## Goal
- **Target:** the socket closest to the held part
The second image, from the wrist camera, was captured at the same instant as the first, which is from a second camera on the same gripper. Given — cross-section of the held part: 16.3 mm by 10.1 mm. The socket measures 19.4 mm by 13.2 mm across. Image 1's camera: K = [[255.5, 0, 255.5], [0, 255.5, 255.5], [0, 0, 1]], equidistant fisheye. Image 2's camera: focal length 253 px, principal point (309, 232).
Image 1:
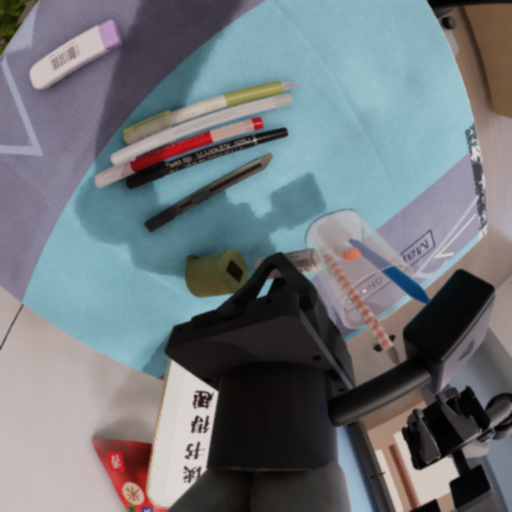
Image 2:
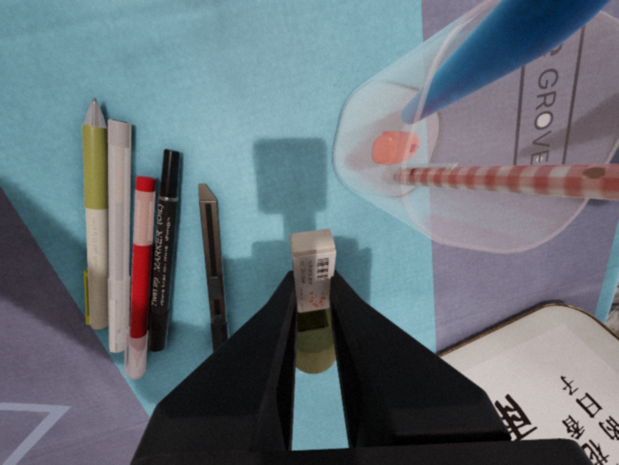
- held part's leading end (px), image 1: (259, 269)
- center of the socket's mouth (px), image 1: (235, 271)
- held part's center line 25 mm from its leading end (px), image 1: (286, 265)
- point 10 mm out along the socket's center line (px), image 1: (243, 269)
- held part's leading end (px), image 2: (312, 302)
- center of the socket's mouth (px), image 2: (311, 318)
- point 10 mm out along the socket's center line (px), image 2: (310, 311)
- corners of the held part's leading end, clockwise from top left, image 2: (296, 296), (325, 292), (329, 308), (298, 313)
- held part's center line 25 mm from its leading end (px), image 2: (312, 277)
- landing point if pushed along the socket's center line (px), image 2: (313, 323)
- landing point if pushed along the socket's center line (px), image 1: (234, 274)
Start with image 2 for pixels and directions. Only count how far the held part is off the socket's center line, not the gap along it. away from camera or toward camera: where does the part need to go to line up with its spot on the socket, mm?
away from camera, 2.8 mm
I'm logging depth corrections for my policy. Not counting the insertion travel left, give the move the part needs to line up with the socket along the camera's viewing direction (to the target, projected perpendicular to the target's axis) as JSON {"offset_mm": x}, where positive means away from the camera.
{"offset_mm": 2.8}
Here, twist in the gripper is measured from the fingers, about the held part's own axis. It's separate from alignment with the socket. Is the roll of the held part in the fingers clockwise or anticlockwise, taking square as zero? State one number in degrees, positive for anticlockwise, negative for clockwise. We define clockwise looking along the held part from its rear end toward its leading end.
7
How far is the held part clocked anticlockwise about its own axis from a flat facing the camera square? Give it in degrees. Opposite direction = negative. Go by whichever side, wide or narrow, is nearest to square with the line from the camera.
9
